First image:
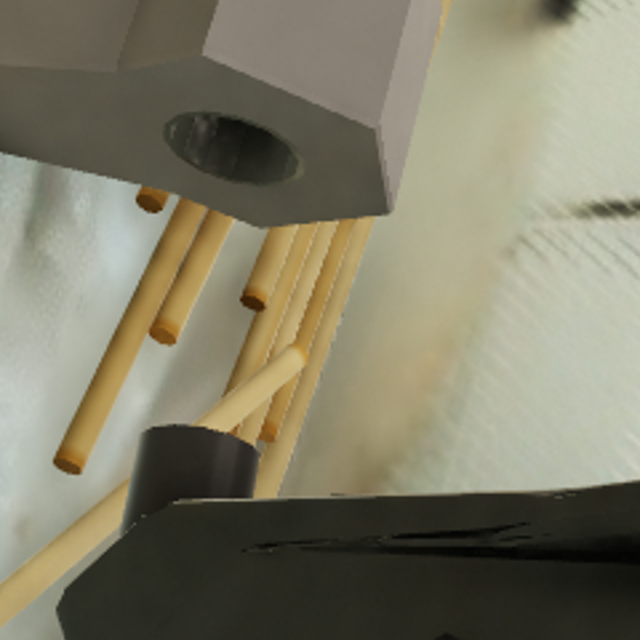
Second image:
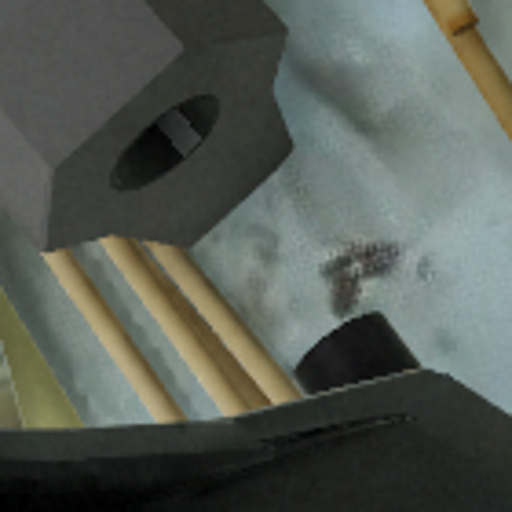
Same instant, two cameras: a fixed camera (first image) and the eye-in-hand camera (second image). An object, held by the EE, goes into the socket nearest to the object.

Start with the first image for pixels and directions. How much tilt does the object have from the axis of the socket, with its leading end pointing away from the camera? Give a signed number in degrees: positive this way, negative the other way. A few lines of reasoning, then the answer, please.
If it were straight, the object would be seen about 75° from end-on
It's seen about 70° from end-on
Its tail end leans 75 - 70 = 5° towards the camera, so its leading end points away from the camera
Answer: 5
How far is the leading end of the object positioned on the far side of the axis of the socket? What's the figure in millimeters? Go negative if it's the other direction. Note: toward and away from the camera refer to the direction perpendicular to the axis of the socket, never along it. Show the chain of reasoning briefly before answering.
The first image: leading end at (199, 449), socket at (234, 150)
The second image: leading end at (339, 349), socket at (166, 143)
Let g be the gap along the axis, d the offset away from the first image's camera, and s the offset to the right in the first image
s ≈ 4.5 mm
In the first image it looks 25.0 mm out along the axis: 0.9 g + 0.44 d - 0.01 s = 25.0
In the second image it looks -0.1 mm across the axis (right is positive): 0.98 d + 0.2 s = -0.1
Solving: g = 28.3 mm, d = -1.0 mm
Answer: -1.0
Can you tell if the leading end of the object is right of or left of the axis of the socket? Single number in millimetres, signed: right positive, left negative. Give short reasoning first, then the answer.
Leading end at (199, 449), socket at (234, 150)
Gap along the axis ≈ 28.4 mm
Pushed straight in, it lands at (282, 159)
Its miss has a component of 48.6 px right
Scale that way ≈ 10.77 px/mm
Offset = 48.6 / 10.77 = 4.5 mm
Answer: 4.5
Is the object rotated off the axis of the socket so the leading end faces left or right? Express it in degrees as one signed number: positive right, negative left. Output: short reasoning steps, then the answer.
Leading end at (199, 449)
10 mm back along its center line: (177, 565)
If it were straight, that would be at (165, 565)
The difference has a component of 11.1 px right
At about 12.32 px/mm, that's 11.1 / 12.32 = 0.9 mm
Its tail end leans asin(0.9 / 10) = 5° that way, so its leading end points left
Answer: -5
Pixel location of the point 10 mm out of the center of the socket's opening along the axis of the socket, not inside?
(205, 245)
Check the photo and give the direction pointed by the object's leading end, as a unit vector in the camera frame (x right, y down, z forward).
[0.12, -0.84, 0.52]
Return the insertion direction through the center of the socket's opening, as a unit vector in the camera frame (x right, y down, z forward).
[0.23, -0.86, 0.45]
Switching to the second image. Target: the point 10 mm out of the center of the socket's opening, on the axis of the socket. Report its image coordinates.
(228, 216)
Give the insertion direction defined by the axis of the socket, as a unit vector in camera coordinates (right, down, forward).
[-0.62, -0.71, 0.34]
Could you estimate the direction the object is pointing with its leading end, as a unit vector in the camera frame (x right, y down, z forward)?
[-0.54, -0.72, 0.44]
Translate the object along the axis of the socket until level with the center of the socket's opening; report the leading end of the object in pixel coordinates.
(153, 131)
